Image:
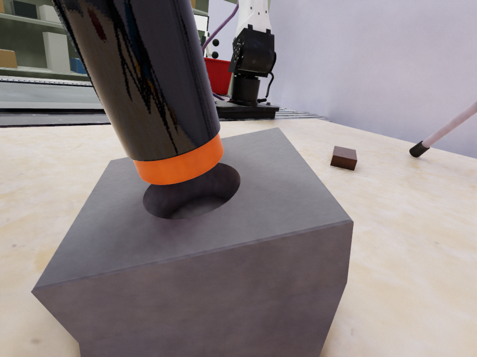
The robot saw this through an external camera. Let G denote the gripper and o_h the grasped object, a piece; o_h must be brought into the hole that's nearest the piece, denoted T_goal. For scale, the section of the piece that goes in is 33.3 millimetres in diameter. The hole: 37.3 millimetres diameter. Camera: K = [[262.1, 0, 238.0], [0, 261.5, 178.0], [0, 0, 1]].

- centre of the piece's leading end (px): (182, 162)
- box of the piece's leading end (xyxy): [140, 143, 224, 186]
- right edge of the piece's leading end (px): (223, 149)
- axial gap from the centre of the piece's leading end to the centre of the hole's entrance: 10.0 mm
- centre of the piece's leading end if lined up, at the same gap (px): (185, 163)
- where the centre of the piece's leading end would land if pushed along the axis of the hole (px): (189, 184)

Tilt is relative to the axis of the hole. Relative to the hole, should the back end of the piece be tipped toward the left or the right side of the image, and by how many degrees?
Toward the right side, 3 degrees

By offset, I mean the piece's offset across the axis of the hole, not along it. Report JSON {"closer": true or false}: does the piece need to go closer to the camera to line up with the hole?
{"closer": true}

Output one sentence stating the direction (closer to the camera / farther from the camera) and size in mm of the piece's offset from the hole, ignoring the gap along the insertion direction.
The piece is 1.6 mm farther from the camera.

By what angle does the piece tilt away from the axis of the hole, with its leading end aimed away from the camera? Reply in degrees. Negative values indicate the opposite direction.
-1
